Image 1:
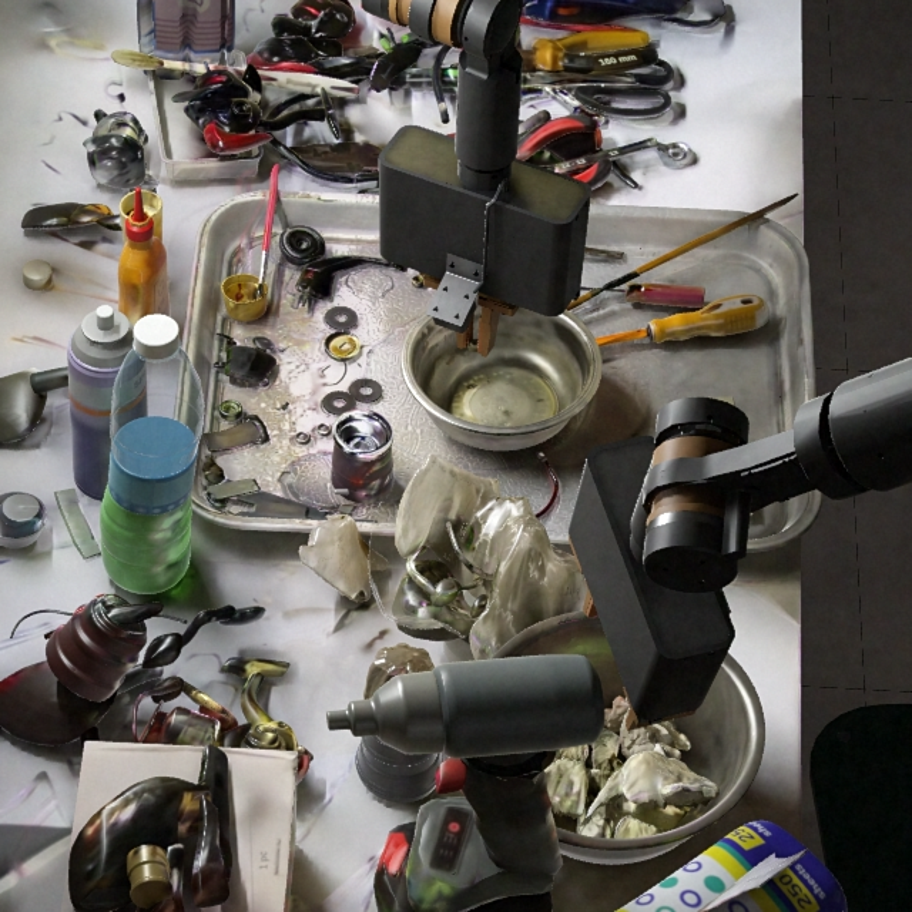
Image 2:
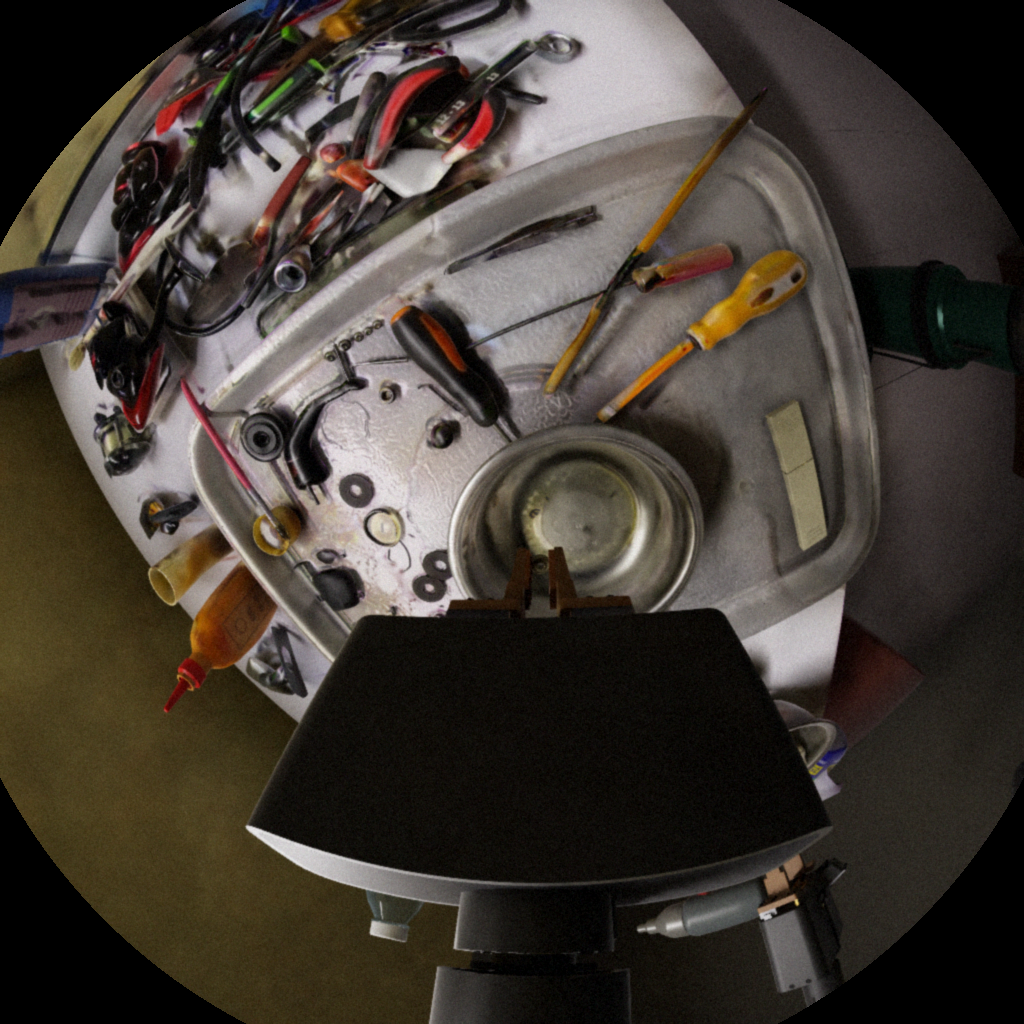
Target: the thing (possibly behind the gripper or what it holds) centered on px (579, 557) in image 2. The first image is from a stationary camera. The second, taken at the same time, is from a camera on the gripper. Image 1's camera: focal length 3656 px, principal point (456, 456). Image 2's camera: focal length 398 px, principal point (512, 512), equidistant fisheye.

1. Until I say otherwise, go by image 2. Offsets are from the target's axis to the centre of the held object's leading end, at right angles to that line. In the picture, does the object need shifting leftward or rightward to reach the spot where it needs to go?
It needs shifting rightward.
